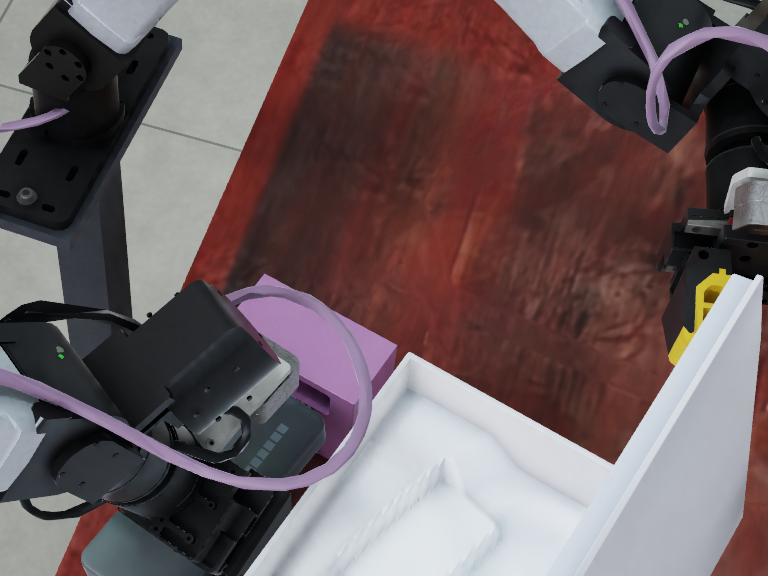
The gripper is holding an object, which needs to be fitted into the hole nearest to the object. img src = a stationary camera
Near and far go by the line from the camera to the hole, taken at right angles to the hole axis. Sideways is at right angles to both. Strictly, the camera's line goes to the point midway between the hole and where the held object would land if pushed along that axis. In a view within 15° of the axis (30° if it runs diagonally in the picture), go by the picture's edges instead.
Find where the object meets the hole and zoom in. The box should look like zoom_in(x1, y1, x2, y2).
zoom_in(60, 266, 370, 576)
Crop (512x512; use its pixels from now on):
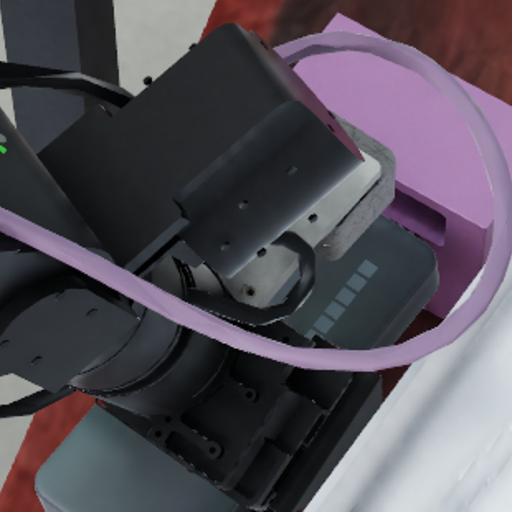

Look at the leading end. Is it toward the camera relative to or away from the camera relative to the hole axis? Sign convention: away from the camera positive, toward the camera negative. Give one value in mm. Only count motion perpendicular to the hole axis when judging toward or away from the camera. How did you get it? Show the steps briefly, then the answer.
Leading end at (375, 219), hole at (368, 189)
Gap along the axis ≈ 7.2 mm
Pushed straight in, it lands at (385, 206)
Its miss has a component of 2.7 px away from the camera
Scale that way ≈ 1.16 px/mm
Offset = 2.7 / 1.16 = 2.3 mm
So: 2.3

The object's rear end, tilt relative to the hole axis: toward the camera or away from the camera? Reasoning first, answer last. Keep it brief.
Leading end at (375, 219)
50 mm back along its center line: (295, 314)
If it were straight, that would be at (305, 313)
The difference has a component of 7.9 px away from the camera
At about 1.08 px/mm, that's 7.9 / 1.08 = 7.3 mm
Its rear end leans asin(7.3 / 50) = 8° that way, so its leading end points toward the camera
So: Away

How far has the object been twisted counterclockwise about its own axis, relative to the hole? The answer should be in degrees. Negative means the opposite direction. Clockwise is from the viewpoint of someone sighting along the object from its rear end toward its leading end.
3

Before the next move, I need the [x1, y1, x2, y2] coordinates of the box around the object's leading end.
[310, 165, 440, 273]

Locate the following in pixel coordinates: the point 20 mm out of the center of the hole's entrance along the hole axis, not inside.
(340, 226)

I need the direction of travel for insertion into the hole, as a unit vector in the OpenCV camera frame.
[0.51, -0.69, 0.52]

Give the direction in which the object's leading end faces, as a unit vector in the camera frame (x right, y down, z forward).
[0.59, -0.71, 0.39]

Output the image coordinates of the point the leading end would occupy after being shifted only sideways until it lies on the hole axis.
(358, 202)

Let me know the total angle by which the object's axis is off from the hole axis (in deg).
9
